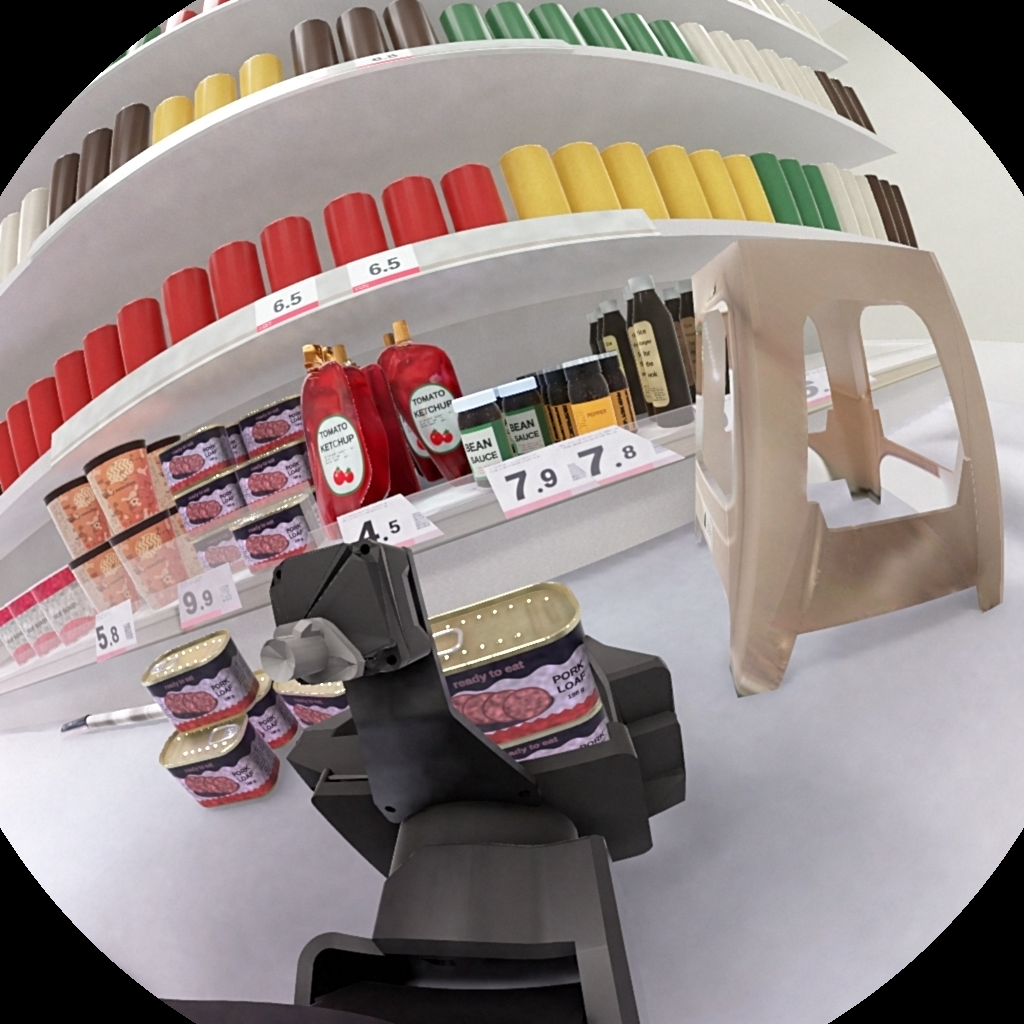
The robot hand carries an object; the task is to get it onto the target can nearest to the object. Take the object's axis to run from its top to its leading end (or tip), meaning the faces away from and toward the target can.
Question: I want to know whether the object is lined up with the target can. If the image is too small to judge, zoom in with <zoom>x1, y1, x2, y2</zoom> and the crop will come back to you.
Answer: <zoom>300, 540, 670, 910</zoom>
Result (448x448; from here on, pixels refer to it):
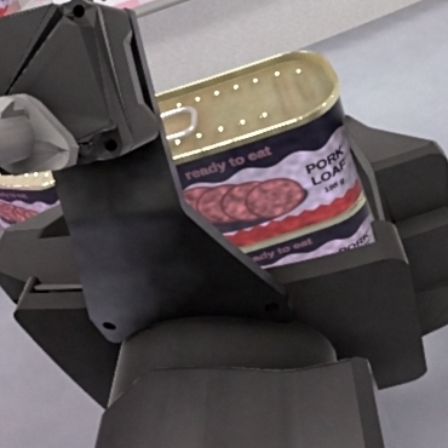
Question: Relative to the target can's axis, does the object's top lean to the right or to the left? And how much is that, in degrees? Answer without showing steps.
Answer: Left, 1°
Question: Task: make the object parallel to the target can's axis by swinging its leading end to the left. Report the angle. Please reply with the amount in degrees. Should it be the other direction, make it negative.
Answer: 1
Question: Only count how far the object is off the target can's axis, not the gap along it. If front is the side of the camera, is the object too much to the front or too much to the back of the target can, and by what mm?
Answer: Too much to the front, 6 mm.
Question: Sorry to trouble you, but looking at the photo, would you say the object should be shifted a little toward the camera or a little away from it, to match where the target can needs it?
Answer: away
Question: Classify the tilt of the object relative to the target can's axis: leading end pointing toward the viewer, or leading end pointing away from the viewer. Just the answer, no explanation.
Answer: Toward
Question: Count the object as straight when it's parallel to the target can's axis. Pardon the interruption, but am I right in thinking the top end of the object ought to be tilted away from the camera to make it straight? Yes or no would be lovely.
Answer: No
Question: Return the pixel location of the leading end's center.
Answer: (260, 205)
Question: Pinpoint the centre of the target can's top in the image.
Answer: (262, 198)
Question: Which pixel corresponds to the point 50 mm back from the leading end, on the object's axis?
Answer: (224, 122)
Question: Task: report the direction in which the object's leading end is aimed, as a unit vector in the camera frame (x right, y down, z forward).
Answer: [0.30, 0.92, 0.26]
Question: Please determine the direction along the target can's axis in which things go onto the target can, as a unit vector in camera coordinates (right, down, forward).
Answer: [0.28, 0.91, 0.29]
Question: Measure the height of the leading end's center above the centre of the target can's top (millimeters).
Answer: 2 mm
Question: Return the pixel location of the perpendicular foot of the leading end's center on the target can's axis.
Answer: (261, 195)
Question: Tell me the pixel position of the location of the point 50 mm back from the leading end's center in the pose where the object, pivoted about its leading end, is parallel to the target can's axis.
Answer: (226, 124)
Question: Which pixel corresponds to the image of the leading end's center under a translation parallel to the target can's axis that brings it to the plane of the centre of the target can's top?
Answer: (261, 208)
